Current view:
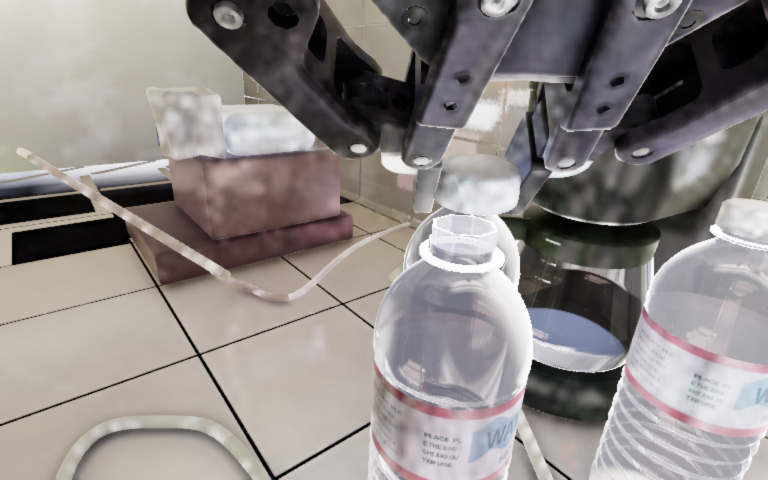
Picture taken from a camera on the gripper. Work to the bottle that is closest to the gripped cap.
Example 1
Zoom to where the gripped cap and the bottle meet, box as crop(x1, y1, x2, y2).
crop(380, 130, 540, 290)
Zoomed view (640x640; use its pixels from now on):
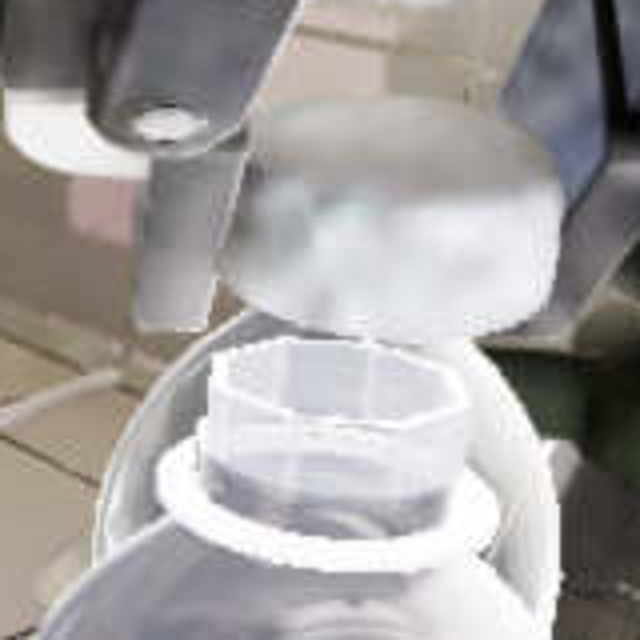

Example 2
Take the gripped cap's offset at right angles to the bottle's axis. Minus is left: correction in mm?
-2 mm

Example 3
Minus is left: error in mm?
2 mm

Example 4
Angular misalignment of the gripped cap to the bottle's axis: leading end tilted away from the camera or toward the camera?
Away

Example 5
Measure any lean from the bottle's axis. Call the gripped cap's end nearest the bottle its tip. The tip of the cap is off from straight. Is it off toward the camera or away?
away
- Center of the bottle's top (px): (338, 378)
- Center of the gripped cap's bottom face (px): (376, 266)
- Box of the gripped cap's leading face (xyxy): [208, 201, 550, 344]
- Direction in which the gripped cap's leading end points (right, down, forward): [-0.02, 0.86, 0.51]
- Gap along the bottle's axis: 11 mm
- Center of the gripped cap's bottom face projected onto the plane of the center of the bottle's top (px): (361, 380)
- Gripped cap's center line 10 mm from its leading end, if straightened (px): (390, 155)
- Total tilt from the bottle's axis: 9°
